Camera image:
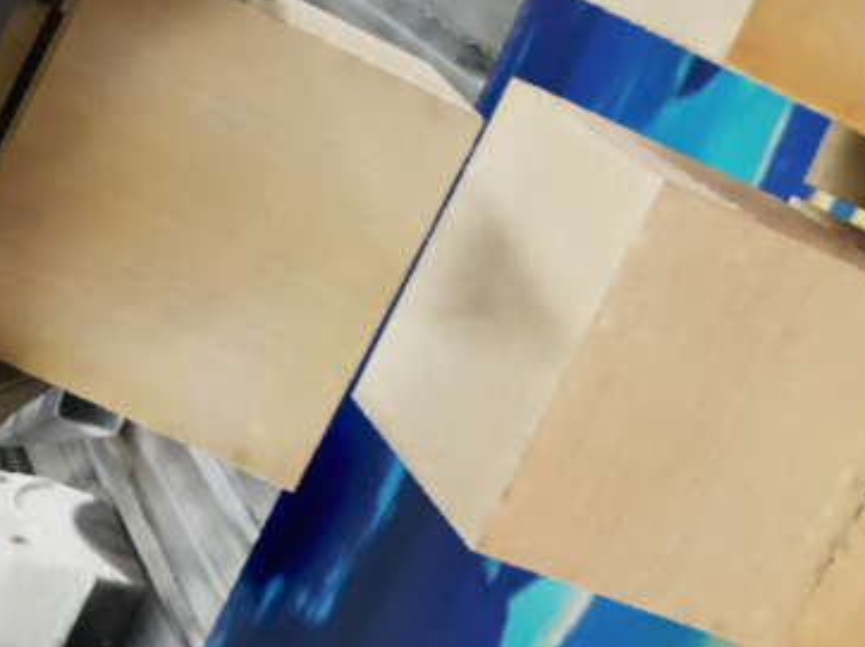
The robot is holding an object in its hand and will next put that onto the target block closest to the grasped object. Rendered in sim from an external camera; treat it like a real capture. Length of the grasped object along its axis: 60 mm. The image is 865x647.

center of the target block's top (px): (492, 297)
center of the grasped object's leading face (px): (367, 262)
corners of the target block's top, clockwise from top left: (511, 73), (665, 177), (470, 554), (348, 397)
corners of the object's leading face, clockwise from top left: (430, 64), (486, 120), (293, 494), (269, 379)
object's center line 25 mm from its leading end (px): (216, 190)
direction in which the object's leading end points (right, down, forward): [0.89, 0.43, 0.17]
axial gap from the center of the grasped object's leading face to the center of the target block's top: 22 mm
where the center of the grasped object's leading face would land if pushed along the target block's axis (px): (489, 311)

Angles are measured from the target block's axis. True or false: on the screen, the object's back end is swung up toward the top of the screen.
True

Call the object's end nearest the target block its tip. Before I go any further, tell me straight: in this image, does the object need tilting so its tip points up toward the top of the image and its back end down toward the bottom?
Yes

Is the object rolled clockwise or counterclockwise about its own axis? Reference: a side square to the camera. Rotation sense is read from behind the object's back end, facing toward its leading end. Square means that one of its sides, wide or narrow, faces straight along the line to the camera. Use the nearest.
clockwise

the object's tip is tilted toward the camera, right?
yes

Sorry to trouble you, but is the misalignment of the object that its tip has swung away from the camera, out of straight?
No

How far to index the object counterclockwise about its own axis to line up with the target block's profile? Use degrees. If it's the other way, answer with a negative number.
-0.8

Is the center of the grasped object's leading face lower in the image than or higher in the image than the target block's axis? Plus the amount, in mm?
2 mm lower

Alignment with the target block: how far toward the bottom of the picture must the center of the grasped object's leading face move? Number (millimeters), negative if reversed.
-2
